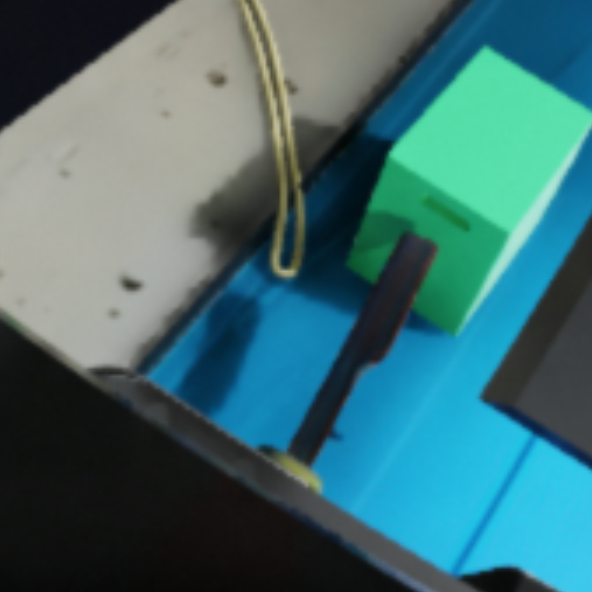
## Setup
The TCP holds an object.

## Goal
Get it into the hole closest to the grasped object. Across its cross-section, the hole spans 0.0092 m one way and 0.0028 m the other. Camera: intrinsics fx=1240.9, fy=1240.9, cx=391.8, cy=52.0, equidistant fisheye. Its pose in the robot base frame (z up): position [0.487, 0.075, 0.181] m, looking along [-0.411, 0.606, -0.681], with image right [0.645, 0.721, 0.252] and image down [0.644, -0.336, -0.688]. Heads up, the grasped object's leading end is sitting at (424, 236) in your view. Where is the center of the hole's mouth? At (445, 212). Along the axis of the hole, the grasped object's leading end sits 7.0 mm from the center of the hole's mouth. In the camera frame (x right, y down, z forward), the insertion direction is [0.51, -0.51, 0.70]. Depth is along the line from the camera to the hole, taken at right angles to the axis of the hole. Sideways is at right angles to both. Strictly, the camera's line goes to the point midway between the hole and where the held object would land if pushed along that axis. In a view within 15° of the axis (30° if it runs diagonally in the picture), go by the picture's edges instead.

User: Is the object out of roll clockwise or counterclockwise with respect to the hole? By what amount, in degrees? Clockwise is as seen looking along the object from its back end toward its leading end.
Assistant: Hard to tell from this view: somewhere between 23° clockwise and 5° counterclockwise. A closer look or another angle would help.
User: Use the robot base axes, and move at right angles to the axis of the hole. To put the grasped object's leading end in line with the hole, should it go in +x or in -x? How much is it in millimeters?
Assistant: +x, 0.1 mm
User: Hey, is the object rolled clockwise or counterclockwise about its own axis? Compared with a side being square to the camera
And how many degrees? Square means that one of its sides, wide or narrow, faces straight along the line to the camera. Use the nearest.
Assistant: Unclear from this view: somewhere between 23° clockwise and 4° counterclockwise. A closer look or another angle would help.
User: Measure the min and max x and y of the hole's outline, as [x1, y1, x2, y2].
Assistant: [420, 193, 470, 231]
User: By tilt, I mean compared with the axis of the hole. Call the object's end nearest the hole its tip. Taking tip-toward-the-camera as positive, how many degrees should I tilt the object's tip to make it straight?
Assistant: -6 degrees
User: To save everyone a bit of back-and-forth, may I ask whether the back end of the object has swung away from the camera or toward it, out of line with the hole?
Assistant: Away
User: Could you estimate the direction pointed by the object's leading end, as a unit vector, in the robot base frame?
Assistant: [-0.40, 0.91, 0.12]
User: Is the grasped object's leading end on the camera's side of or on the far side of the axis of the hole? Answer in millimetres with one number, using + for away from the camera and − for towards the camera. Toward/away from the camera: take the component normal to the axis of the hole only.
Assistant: -0.3
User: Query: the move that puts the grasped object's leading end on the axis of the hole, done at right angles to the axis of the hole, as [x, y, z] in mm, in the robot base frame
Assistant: [0.1, 0.0, -0.4]
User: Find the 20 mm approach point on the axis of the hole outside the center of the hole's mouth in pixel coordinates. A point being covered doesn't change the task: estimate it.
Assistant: (382, 290)
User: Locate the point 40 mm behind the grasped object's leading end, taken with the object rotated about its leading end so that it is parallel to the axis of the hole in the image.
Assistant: (282, 409)
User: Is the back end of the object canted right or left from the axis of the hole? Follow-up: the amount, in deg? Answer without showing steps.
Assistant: right, 8°
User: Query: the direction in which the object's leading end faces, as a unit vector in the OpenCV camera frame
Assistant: [0.43, -0.64, 0.63]
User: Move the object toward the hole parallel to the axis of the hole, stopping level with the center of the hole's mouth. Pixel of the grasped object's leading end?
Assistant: (445, 210)
